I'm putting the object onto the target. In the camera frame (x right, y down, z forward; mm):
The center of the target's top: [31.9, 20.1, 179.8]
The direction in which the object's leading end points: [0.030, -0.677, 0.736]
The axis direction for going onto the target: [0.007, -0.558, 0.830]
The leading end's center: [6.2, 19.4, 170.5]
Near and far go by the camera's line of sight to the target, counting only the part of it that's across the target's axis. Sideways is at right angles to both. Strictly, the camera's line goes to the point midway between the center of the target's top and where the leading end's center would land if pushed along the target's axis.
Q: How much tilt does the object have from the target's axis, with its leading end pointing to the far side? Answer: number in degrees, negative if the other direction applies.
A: -8

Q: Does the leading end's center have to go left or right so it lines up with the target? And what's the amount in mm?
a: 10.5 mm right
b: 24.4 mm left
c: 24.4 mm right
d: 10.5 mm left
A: c

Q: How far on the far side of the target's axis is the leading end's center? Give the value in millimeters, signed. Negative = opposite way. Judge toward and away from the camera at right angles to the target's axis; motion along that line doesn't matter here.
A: -9.8
